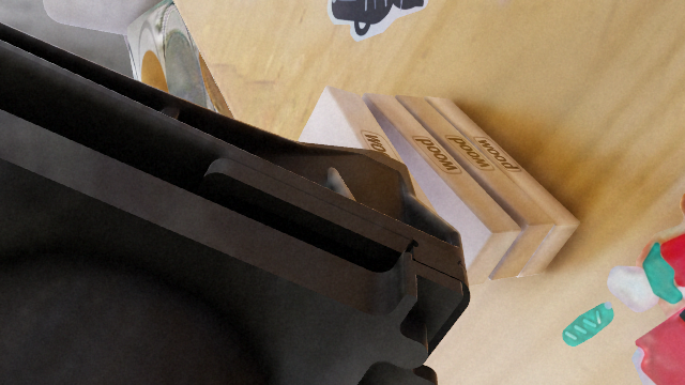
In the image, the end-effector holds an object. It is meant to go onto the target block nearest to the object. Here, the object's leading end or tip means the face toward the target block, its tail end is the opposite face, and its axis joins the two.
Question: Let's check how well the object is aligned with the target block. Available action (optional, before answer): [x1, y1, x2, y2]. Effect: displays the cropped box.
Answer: [250, 55, 580, 385]
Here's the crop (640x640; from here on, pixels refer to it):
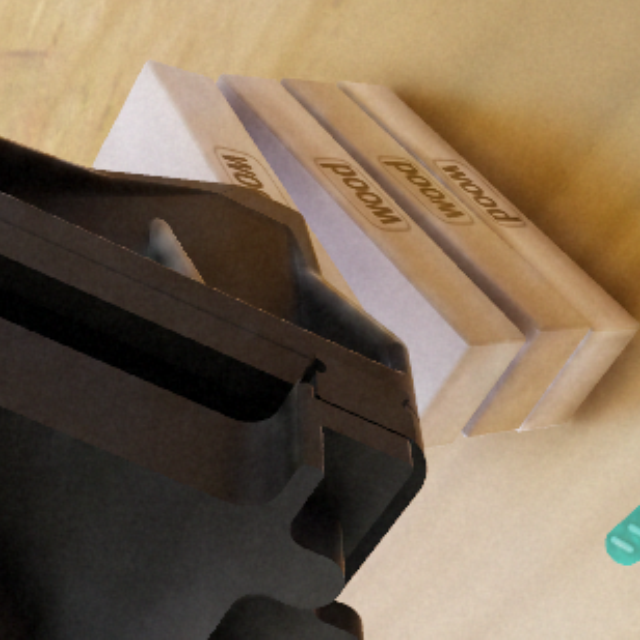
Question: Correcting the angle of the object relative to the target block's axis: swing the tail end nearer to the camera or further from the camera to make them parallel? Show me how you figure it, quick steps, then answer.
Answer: If it were straight, the object would be seen about 48° from end-on
It's seen about 55° from end-on
Its tail end leans 55 - 48 = 7° further from the camera, so its leading end points nearer to the camera
Final answer: Nearer
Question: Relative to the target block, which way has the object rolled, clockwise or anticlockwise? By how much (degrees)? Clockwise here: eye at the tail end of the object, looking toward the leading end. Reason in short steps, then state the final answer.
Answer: Across its leading end, its midline runs from (221, 306) to (291, 194)
Matched to the target block, that would run from (221, 306) to (291, 194)
So it's rolled about 0°
Final answer: 0 deg
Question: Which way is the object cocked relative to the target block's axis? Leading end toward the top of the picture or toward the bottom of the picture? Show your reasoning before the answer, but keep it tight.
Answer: Leading end at (255, 252)
10 mm back along its center line: (206, 241)
If it were straight, that would be at (209, 252)
The difference has a component of 10.9 px toward the top of the picture
At about 6.09 px/mm, that's 10.9 / 6.09 = 1.8 mm
Its tail end leans asin(1.8 / 10) = 10° that way, so its leading end points toward the bottom of the picture
Final answer: Down
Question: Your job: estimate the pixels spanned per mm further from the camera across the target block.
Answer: 4.0
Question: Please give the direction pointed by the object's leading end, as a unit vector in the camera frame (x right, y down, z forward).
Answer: [0.84, 0.17, 0.52]
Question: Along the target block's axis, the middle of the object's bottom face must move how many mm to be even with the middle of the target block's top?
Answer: 10.2 mm
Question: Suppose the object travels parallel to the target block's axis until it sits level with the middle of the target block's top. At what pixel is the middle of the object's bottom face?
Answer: (299, 251)
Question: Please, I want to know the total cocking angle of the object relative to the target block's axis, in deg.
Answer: 12 deg
